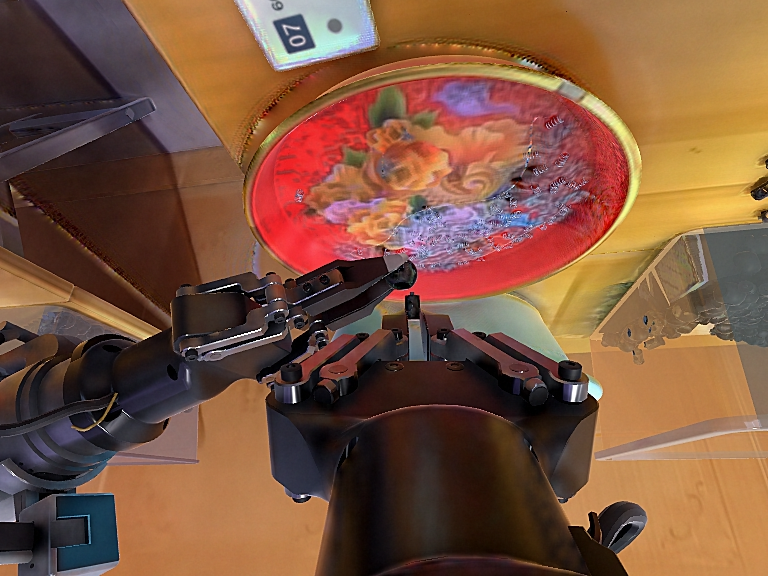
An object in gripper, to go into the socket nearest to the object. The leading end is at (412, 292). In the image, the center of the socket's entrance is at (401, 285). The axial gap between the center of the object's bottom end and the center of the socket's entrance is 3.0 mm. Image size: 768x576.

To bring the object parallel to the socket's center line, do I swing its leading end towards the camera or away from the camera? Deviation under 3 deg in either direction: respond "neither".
Away
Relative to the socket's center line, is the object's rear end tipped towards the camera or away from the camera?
Away
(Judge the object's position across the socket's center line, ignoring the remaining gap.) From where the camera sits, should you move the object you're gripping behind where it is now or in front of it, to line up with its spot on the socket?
In front
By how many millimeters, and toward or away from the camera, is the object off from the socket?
2.2 mm away from the camera.
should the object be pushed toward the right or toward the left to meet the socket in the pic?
toward the left
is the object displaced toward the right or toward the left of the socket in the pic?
toward the right
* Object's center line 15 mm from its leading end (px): (412, 319)
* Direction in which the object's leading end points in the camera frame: [-0.01, -0.99, 0.16]
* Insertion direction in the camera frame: [0.00, -0.90, 0.43]
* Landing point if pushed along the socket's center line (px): (411, 287)
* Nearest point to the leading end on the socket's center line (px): (401, 290)
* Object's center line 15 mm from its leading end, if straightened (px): (413, 317)
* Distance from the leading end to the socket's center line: 6.1 mm
